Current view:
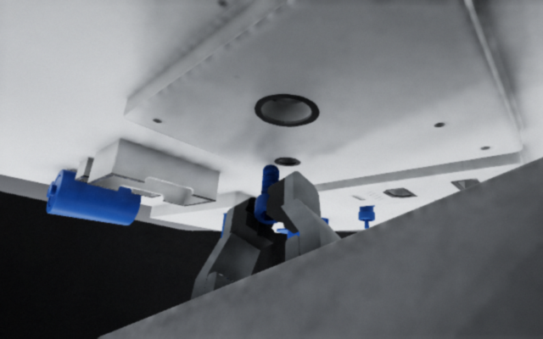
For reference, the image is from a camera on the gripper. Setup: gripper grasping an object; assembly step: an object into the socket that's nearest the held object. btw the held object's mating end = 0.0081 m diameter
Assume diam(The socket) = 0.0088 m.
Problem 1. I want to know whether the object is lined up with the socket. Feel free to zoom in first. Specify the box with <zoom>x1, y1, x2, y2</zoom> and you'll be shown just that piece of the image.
<zoom>210, 110, 310, 210</zoom>
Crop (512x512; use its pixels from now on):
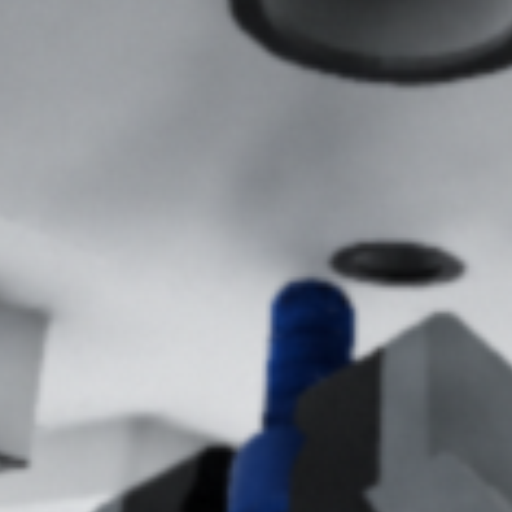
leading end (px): (313, 308)
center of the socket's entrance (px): (396, 265)
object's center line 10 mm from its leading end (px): (309, 383)
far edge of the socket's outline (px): (394, 280)
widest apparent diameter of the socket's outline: 92 px
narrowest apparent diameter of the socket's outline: 31 px
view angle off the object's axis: 43.9°
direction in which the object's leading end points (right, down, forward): [0.04, -0.69, 0.72]
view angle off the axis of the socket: 70.0°
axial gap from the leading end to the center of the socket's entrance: 3.8 mm
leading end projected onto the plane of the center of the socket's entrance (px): (316, 272)
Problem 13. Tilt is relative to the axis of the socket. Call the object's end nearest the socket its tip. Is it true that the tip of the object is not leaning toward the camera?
Yes
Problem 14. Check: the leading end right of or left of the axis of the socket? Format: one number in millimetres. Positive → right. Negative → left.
-7.7
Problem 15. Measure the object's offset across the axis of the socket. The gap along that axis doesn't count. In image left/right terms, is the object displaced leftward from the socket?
Yes
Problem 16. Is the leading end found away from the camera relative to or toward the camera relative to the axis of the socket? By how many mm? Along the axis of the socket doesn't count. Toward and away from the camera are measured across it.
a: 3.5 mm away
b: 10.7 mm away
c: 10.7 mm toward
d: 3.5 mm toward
a
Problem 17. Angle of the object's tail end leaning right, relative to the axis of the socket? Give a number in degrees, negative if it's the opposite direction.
1.6
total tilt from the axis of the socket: 27.9°
